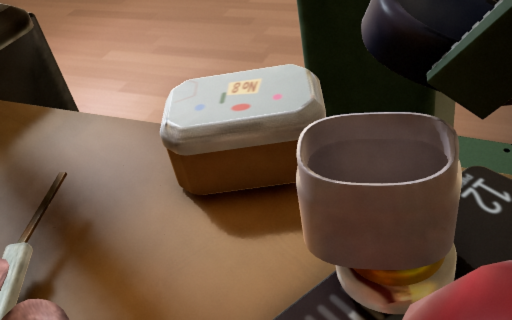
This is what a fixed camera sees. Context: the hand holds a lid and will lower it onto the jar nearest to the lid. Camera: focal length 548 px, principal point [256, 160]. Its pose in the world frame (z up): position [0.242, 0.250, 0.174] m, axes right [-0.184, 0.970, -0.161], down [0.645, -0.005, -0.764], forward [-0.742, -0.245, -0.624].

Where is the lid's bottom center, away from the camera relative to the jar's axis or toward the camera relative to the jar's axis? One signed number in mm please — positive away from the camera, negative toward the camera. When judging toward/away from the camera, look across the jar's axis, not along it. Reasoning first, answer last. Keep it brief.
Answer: Bottom at [442, 57], jar at [375, 146]
Gap along the axis ≈ 17.7 mm
Pushed straight on, it lands at [439, 99]
Its miss has a component of 46.2 px away from the camera
Scale that way ≈ 1.64 px/mm
Offset = 46.2 / 1.64 = 28.2 mm
=> 28.2

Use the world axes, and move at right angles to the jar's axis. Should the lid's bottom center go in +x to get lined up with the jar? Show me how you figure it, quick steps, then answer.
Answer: Move right ≈ -22.3 mm, along [0.03, 1.00, 0.00]
Move away from the camera ≈ -28.2 mm, along [-1.00, 0.03, 0.00]
x: -22.3 × 0.03 + -28.2 × -1.0 = 27.5 mm
=> yes

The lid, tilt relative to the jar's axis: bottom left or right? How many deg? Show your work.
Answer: Bottom at [442, 57]
10 mm back along its center line: [455, 34]
If it were straight, that would be at [443, 32]
The difference has a component of 12.5 px right
At about 3.08 px/mm, that's 12.5 / 3.08 = 4.1 mm
Its top leans asin(4.1 / 10) = 24° that way, so its bottom points left
=> 24° left

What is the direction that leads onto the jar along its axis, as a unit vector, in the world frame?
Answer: [0.00, 0.00, -1.00]

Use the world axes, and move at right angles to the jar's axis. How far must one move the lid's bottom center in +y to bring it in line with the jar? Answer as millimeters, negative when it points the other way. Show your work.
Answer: Move right ≈ -22.3 mm, along [0.03, 1.00, 0.00]
Move away from the camera ≈ -28.2 mm, along [-1.00, 0.03, 0.00]
y: -22.3 × 1.0 + -28.2 × 0.03 = -23.1 mm
=> -23.1

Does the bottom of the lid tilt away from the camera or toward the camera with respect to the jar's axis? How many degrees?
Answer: 1° away

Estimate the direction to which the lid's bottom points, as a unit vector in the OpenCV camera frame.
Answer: [-0.24, 0.68, 0.69]

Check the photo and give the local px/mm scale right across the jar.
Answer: 2.9

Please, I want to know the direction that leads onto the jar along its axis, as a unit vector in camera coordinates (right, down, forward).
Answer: [0.16, 0.76, 0.62]
